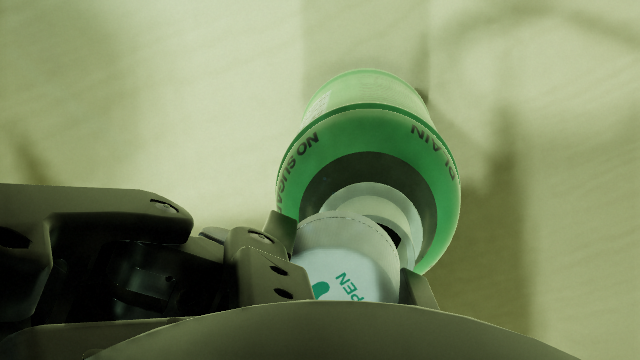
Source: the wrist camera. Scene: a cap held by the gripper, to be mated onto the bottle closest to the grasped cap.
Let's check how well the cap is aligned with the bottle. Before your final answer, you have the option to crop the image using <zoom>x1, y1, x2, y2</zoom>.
<zoom>230, 70, 520, 360</zoom>
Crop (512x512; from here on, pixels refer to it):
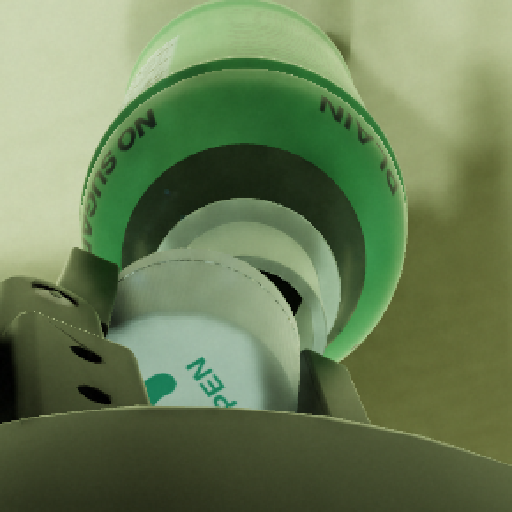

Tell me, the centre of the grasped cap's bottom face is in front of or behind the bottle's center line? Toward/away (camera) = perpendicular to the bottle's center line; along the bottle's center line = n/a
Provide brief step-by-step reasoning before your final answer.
Leading end at (192, 347), bottle at (245, 334)
Gap along the axis ≈ 13.5 mm
Pushed straight on, it lands at (194, 315)
Its miss has a component of 17.1 px toward the viewer
Scale that way ≈ 6.14 px/mm
Offset = 17.1 / 6.14 = 2.8 mm
Answer: In front

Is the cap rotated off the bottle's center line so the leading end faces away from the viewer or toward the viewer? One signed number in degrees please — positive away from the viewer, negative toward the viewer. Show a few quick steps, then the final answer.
Leading end at (192, 347)
10 mm back along its center line: (186, 379)
If it were straight, that would be at (190, 373)
The difference has a component of 5.4 px away from the viewer
At about 6.88 px/mm, that's 5.4 / 6.88 = 0.8 mm
Its rear end leans asin(0.8 / 10) = 5° that way, so its leading end points toward the viewer
Answer: -5

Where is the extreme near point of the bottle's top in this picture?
(247, 255)

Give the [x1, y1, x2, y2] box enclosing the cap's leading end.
[86, 247, 299, 441]

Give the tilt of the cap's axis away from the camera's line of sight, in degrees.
26

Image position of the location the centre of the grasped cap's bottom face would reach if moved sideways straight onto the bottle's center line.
(246, 367)
